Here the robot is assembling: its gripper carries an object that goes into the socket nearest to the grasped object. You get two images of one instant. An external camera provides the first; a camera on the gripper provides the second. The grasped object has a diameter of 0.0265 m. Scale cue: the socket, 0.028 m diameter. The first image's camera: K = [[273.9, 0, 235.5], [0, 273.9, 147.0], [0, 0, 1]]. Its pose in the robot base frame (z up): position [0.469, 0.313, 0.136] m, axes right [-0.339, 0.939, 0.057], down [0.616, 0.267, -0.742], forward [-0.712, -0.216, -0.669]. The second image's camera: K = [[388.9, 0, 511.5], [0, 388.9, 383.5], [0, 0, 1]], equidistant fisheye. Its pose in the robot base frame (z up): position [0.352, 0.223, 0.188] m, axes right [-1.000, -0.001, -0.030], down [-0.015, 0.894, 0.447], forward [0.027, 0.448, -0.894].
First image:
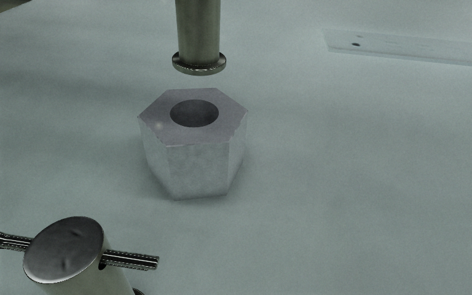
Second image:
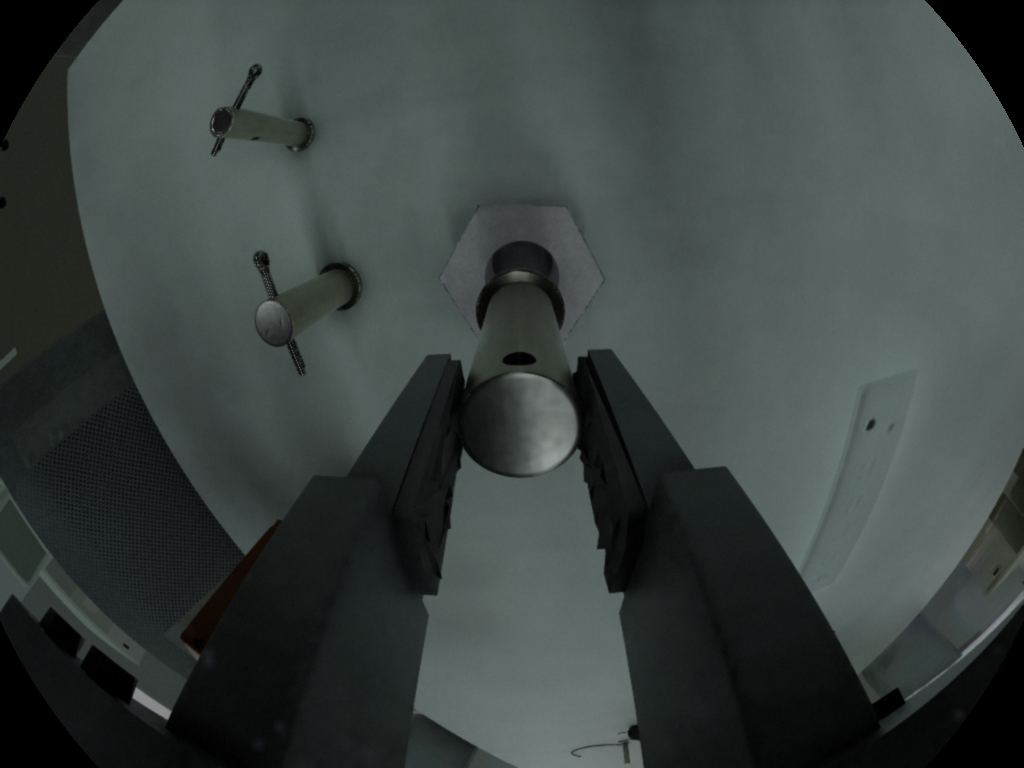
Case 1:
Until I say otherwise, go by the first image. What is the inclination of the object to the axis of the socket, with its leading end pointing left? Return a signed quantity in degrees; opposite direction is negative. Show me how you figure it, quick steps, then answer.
Leading end at [199, 64]
20 mm back along its center line: [198, 21]
If it were straight, that would be at [198, 21]
The difference has a component of 0.5 px right
At about 2.24 px/mm, that's 0.5 / 2.24 = 0.2 mm
Its back end leans asin(0.2 / 20) = 1° that way, so its leading end points left
So: 1
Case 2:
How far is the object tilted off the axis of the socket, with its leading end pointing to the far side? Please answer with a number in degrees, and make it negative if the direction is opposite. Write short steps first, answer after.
If it were straight, the object would be seen about 65° from end-on
It's seen about 65° from end-on
Its back end leans 65 - 65 = 0°
So: 0
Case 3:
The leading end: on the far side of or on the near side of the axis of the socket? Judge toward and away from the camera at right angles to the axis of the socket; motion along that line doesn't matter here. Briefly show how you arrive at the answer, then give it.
Leading end at [199, 64], socket at [194, 112]
Gap along the axis ≈ 30.6 mm
Pushed straight in, it lands at [201, 114]
Its miss has a component of 2.2 px to the near side
Scale that way ≈ 1.01 px/mm
Offset = 2.2 / 1.01 = 2.2 mm
So: near side
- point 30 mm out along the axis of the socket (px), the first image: [192, 63]
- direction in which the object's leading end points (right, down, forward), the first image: [-0.07, 0.75, 0.66]
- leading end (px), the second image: [520, 310]
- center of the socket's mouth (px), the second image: [521, 277]
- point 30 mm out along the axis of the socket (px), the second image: [521, 296]
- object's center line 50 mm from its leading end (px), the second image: [520, 386]
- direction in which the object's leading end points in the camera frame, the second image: [0.02, -0.45, 0.89]
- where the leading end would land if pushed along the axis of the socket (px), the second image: [521, 288]
